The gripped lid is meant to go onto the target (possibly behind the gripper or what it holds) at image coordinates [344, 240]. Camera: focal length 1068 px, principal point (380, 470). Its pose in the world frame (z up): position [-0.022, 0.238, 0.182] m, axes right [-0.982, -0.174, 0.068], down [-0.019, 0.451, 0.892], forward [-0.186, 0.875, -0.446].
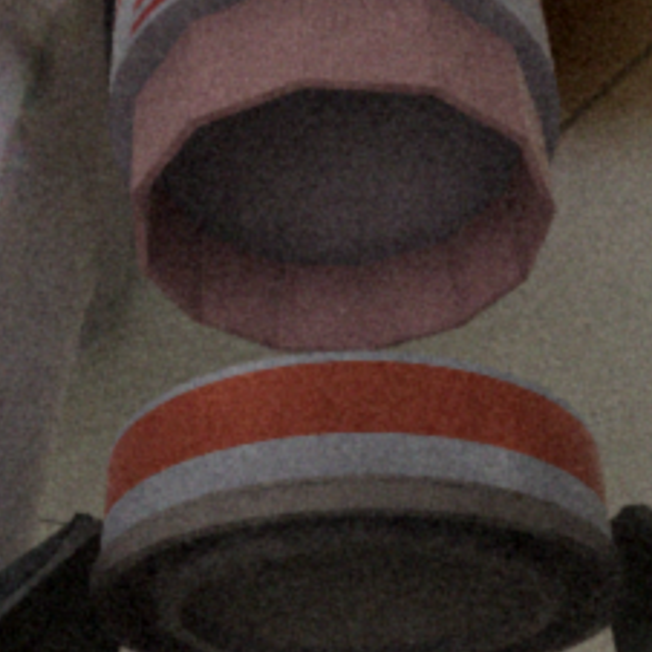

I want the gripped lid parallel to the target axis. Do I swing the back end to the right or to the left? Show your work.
Leading end at (357, 481)
20 mm back along its center line: (361, 617)
If it were straight, that would be at (366, 616)
The difference has a component of 4.9 px to the left
At about 7.54 px/mm, that's 4.9 / 7.54 = 0.6 mm
Its back end leans asin(0.6 / 20) = 2° that way, so its leading end points to the right
Final answer: Right
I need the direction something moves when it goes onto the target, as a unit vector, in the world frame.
[0.00, 0.00, -1.00]
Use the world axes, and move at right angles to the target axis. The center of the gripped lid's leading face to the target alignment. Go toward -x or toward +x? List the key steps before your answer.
Move to the right ≈ 0.4 mm, along [-0.98, -0.18, 0.00]
Move away from the viewer ≈ -11.5 mm, along [-0.18, 0.98, 0.00]
x: 0.4 × -0.98 + -11.5 × -0.18 = 1.7 mm
Final answer: +x
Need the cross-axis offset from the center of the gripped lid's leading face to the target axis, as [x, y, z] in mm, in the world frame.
[1.8, -11.4, 0.0]
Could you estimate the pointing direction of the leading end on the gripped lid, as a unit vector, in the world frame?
[-0.03, -0.01, -1.00]
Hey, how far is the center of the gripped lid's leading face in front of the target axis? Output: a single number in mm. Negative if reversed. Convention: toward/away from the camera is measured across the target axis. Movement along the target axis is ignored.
-11.5
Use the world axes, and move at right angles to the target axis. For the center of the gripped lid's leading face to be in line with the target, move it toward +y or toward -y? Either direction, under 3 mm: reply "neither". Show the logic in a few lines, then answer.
Move to the right ≈ 0.4 mm, along [-0.98, -0.18, 0.00]
Move away from the viewer ≈ -11.5 mm, along [-0.18, 0.98, 0.00]
y: 0.4 × -0.18 + -11.5 × 0.98 = -11.3 mm
Final answer: -y
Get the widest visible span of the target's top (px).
422 px
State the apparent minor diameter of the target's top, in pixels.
273 px
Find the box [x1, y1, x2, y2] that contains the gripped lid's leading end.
[109, 350, 600, 568]
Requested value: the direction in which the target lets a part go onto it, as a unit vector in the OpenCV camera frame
[-0.07, -0.89, 0.45]
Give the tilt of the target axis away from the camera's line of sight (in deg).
51 degrees
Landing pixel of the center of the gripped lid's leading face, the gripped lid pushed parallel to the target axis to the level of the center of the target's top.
(344, 287)
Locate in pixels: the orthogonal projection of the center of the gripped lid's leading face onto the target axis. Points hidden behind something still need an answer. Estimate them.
(357, 443)
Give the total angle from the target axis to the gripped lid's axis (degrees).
2 degrees
